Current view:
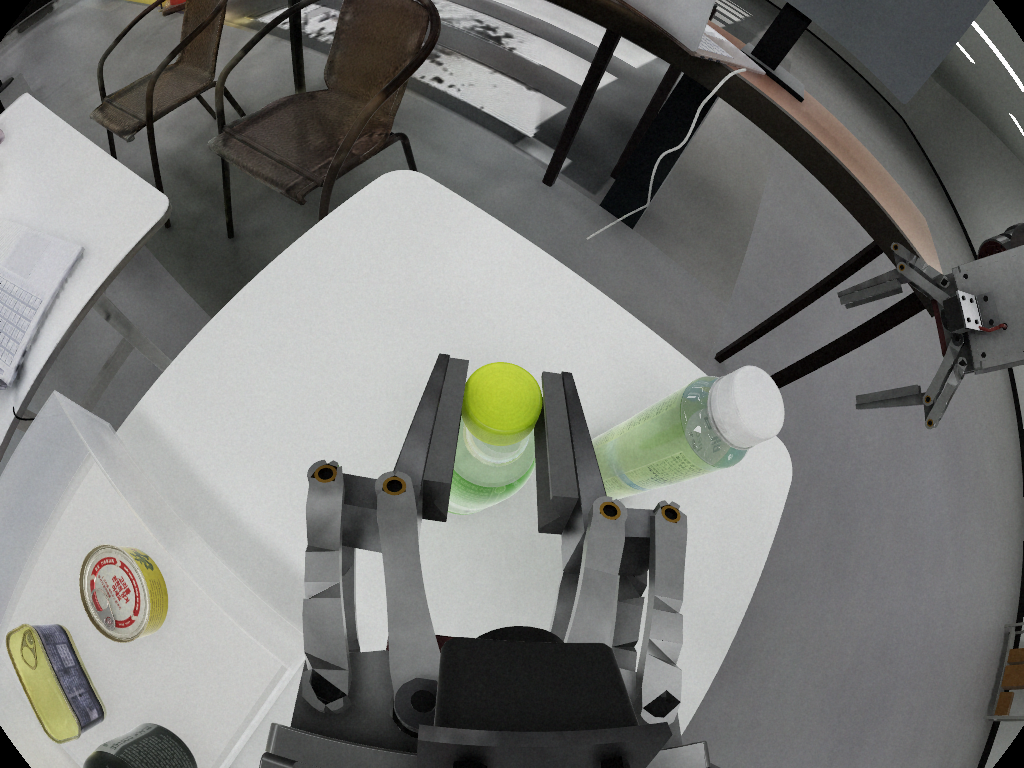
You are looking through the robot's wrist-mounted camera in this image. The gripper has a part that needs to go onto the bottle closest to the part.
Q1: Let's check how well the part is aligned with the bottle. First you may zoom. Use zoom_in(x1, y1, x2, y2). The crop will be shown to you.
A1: zoom_in(400, 350, 570, 520)
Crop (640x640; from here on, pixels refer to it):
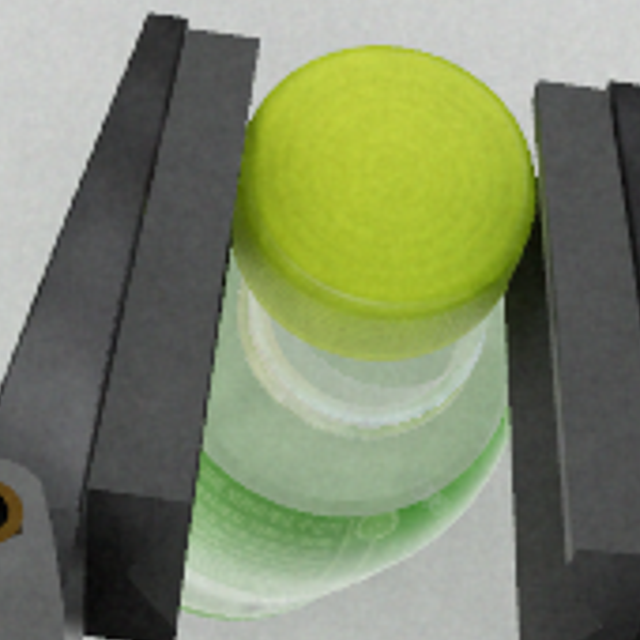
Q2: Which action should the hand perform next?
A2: Tilt the part's rear end 6° right and 6° down in the image, pivoting on its bottom. Move the part 6 mm right. Then slide it straight on.
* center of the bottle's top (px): x=390, y=280
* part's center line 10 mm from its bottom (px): x=386, y=183
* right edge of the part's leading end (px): x=518, y=228
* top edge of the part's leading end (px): x=374, y=94
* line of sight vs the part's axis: 24°
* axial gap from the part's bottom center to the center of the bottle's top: 21 mm
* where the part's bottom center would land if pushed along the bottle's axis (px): x=336, y=277
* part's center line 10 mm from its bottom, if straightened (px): x=396, y=193
